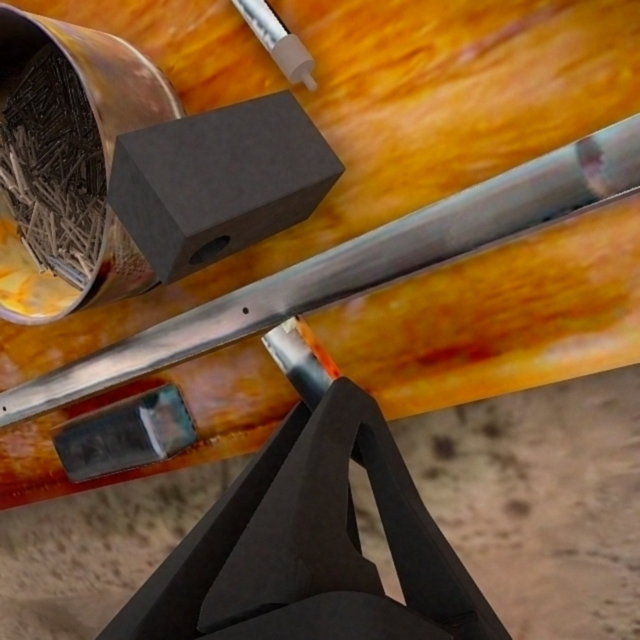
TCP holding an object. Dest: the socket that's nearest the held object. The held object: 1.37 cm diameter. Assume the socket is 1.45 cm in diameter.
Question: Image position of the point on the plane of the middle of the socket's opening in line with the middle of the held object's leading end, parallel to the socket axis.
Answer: x=221, y=241

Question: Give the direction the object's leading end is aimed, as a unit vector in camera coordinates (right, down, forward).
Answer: [-0.57, -0.82, 0.08]

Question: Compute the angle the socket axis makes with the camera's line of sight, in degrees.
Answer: 73°

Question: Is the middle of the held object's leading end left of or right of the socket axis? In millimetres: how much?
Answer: right, 4 mm

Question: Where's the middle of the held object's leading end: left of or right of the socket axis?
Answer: right

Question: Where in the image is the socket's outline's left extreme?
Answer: x=189, y=264

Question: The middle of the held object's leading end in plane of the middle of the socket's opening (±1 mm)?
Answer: no

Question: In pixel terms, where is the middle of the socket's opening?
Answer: x=209, y=250

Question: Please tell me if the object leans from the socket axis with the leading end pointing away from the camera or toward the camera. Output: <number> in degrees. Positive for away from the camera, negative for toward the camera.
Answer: 1

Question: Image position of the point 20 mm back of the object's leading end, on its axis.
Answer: x=319, y=383

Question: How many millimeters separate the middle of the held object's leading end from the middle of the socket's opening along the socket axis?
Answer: 30 mm

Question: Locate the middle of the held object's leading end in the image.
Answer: x=279, y=326
